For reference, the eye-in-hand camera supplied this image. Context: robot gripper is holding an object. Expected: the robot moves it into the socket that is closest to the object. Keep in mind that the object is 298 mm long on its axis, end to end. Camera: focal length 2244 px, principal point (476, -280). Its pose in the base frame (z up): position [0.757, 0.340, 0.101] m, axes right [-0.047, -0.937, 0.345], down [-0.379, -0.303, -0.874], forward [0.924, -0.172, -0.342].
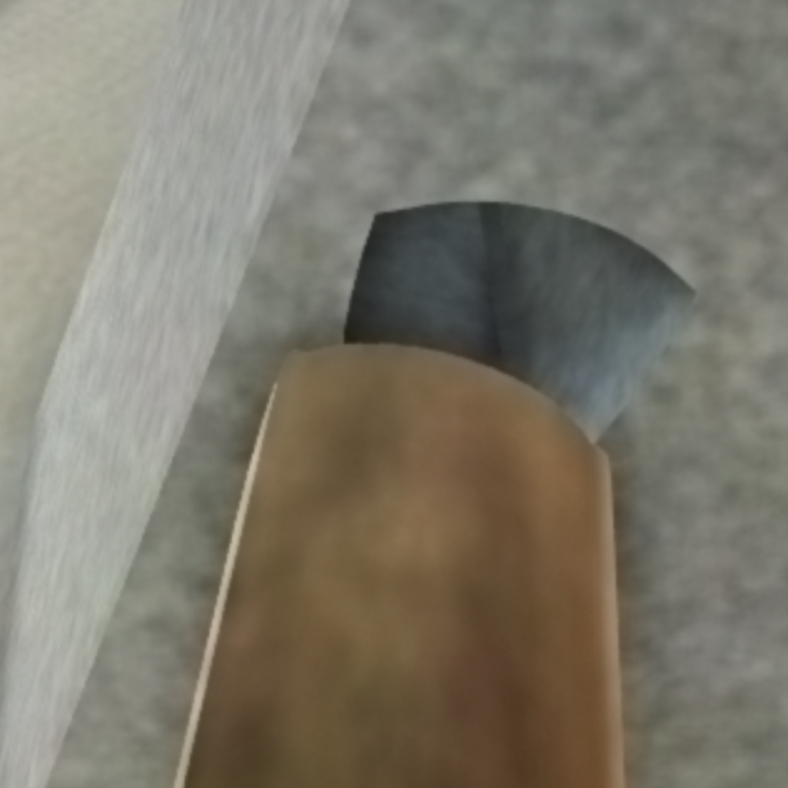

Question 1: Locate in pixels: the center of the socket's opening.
(496, 348)

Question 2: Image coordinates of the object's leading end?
(405, 489)

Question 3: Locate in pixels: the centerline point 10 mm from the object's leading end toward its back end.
(383, 696)

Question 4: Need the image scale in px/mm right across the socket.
23.2

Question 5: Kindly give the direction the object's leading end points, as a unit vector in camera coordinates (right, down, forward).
[0.05, -0.37, 0.93]

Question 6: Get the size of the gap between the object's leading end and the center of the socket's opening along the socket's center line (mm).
11.8

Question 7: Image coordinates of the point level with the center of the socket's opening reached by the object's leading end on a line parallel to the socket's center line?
(388, 291)

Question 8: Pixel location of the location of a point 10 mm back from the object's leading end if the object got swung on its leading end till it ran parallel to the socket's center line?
(424, 700)

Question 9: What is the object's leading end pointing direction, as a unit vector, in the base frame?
[1.00, -0.09, 0.03]

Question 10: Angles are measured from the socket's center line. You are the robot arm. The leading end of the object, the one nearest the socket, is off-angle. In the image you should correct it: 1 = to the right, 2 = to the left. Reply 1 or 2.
2

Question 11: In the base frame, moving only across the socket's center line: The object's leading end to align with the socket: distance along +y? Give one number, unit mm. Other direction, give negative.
-5.5

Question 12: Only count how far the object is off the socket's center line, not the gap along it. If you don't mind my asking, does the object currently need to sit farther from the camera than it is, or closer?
farther

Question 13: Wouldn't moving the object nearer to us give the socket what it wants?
No

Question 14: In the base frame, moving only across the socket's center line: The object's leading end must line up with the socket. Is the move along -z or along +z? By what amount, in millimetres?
1.5 mm -z

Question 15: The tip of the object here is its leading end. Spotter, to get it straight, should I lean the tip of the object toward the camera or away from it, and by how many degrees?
Toward the camera, 2.0°

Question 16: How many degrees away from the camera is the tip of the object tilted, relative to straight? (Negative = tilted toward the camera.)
2.0°

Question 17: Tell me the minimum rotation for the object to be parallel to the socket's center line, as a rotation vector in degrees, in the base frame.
[0, 2, 8]
